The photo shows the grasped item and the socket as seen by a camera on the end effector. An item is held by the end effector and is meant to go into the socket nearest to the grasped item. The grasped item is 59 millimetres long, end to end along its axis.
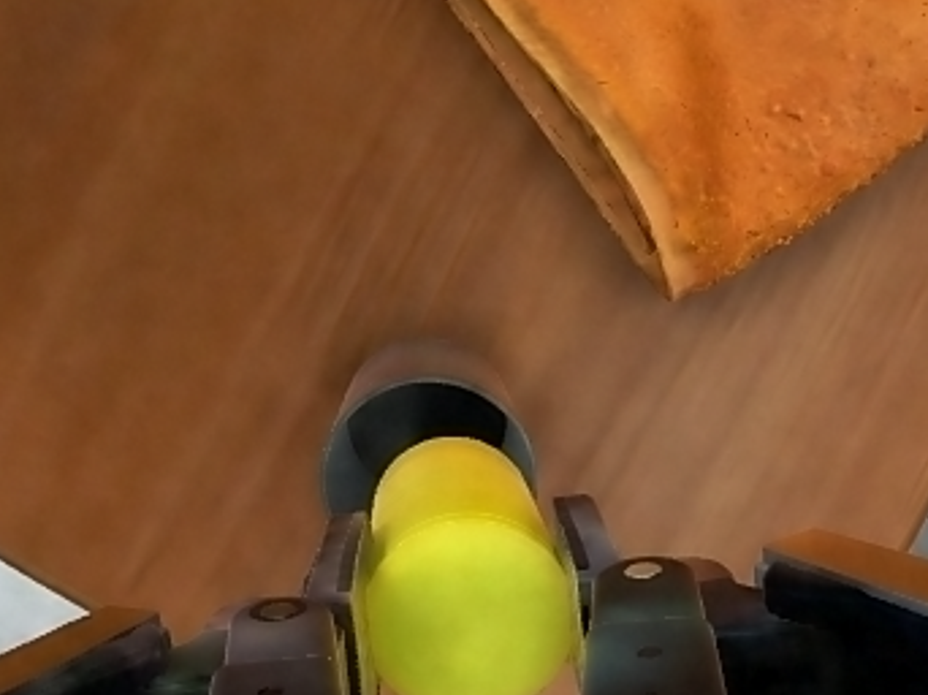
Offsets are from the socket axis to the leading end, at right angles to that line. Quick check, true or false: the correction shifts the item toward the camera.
True
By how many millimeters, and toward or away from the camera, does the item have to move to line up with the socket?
1.9 mm toward the camera.
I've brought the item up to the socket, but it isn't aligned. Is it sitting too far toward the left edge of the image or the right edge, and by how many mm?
The right edge, 4.2 mm
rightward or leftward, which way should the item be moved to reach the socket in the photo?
leftward
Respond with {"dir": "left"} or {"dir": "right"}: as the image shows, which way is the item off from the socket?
{"dir": "right"}
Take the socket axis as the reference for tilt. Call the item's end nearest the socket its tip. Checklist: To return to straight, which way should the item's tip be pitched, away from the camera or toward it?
The tip should be pitched 2° toward the camera.
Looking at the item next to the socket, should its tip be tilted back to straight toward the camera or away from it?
Its tip should be tilted back toward the camera.
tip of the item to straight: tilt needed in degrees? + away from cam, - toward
-2°
